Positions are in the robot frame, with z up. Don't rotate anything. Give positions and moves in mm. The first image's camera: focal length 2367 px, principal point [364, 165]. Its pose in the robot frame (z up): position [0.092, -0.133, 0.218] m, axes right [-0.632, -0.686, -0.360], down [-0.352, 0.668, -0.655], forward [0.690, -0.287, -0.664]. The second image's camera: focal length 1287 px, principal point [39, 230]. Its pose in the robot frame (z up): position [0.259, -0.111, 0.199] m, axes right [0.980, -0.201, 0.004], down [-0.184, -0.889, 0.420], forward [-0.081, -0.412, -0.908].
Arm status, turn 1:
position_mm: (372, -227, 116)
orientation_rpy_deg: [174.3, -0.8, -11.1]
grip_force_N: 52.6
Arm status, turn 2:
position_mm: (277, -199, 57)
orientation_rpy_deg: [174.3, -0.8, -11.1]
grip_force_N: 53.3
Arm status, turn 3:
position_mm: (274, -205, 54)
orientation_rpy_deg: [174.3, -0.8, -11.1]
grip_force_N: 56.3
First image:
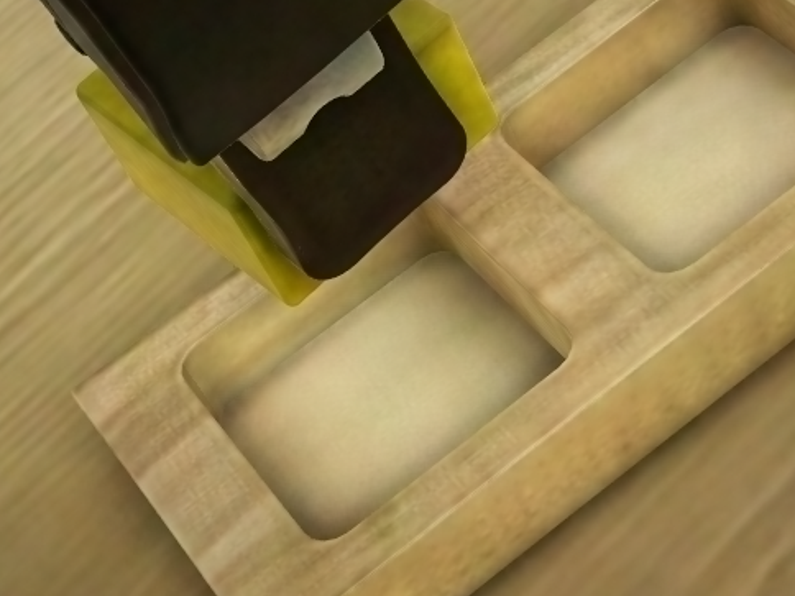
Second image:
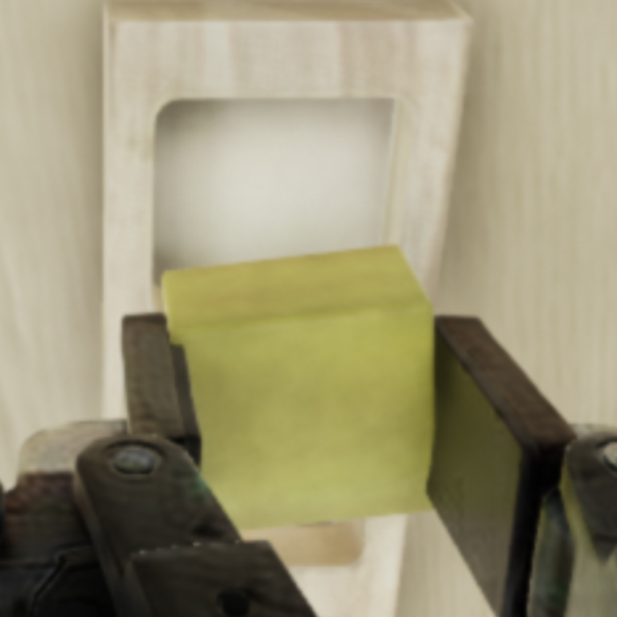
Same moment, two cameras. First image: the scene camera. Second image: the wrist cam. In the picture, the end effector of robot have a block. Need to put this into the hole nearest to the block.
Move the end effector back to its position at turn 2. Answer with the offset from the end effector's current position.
(3, 6, 3)
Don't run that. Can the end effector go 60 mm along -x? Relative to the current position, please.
(-60, 0, 0)
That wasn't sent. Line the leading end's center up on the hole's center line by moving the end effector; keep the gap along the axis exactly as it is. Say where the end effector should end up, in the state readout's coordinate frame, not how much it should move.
(279, -201, 54)
